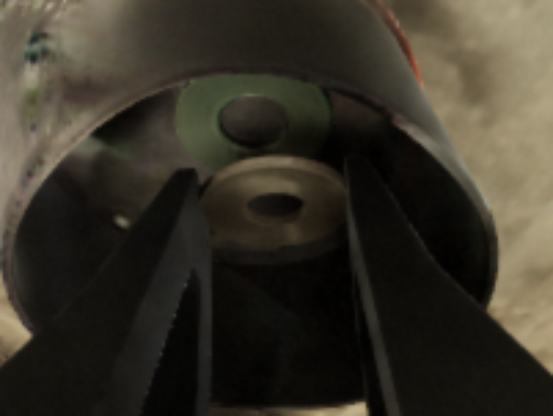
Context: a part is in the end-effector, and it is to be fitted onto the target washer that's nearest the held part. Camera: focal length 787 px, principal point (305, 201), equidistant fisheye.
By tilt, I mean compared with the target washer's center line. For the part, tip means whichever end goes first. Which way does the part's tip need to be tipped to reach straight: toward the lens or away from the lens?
Away from the lens, by 11°.
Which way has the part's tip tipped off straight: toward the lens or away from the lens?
Toward the lens, by 11°.
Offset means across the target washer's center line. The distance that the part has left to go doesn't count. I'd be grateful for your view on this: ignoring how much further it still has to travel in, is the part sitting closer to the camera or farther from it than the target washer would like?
farther
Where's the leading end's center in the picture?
(275, 199)
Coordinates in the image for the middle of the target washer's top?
(254, 123)
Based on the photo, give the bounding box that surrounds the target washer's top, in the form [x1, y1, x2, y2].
[174, 58, 334, 179]
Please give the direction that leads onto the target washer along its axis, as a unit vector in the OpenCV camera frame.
[-0.04, -0.73, 0.68]
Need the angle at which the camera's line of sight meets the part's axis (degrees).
58°
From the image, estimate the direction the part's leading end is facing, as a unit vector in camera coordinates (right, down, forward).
[-0.04, -0.85, 0.53]
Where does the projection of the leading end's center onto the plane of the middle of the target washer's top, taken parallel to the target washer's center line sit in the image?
(274, 134)
